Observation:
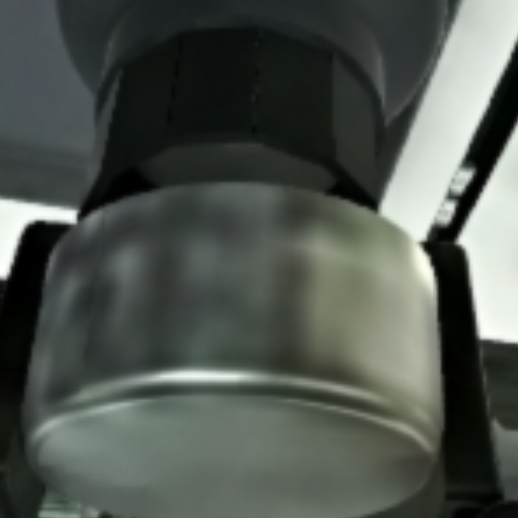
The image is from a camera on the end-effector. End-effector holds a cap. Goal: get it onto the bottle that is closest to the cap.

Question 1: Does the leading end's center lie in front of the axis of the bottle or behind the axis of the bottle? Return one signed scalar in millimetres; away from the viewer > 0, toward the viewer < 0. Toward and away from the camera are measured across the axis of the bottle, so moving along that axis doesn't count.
-5.3
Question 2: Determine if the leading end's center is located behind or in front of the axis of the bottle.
In front
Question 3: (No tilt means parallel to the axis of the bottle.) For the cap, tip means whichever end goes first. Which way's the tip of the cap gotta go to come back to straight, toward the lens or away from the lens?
Away
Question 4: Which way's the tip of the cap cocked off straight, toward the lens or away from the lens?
Toward
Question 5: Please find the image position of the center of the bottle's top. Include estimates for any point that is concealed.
x=230, y=240
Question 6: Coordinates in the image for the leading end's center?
x=242, y=288
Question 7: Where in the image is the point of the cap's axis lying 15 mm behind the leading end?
x=237, y=398
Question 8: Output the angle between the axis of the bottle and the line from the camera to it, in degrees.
50
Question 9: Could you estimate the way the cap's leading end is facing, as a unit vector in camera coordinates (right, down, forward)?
[0.00, -0.79, 0.62]
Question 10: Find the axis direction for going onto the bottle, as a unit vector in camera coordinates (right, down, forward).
[0.01, -0.68, 0.73]
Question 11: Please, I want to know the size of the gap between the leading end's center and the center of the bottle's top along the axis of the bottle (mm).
12.3
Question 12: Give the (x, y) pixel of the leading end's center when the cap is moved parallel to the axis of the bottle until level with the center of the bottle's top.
x=247, y=217
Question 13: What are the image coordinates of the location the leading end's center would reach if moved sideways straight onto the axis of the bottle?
x=225, y=311
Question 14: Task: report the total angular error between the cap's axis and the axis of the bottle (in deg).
9
